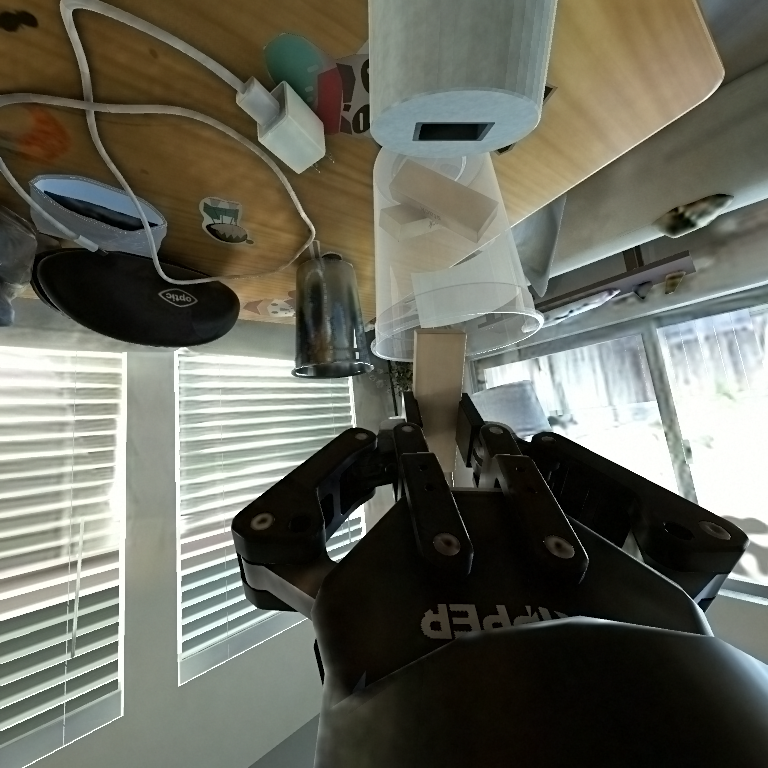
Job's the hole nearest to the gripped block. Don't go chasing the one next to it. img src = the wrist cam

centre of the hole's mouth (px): [451, 132]
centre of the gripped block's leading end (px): [439, 331]
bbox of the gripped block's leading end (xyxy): [414, 328, 467, 333]
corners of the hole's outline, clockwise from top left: [421, 124], [488, 123], [477, 139], [417, 139]
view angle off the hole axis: 72 degrees
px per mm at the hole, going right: 2.7
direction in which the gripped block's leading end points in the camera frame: [0.00, -0.95, -0.31]
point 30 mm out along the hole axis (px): [445, 219]
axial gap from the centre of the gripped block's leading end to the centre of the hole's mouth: 77.7 mm
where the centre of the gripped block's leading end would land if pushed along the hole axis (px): [452, 136]
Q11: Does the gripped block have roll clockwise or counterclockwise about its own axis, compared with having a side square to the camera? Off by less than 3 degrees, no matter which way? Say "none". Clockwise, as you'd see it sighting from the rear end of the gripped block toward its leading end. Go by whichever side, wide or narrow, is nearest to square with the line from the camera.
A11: clockwise
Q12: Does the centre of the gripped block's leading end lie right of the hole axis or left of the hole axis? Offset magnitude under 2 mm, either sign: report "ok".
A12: ok
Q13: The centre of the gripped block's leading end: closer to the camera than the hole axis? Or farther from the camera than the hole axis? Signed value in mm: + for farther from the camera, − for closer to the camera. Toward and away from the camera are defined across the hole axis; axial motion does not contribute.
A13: 4.2
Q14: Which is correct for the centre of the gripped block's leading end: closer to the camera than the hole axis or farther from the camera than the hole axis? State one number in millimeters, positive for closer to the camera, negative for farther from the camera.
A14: -4.2
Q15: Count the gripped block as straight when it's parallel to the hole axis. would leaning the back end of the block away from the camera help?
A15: yes
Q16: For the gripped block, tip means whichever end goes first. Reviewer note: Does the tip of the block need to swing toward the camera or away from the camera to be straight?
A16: The tip needs to swing 2° toward the camera.
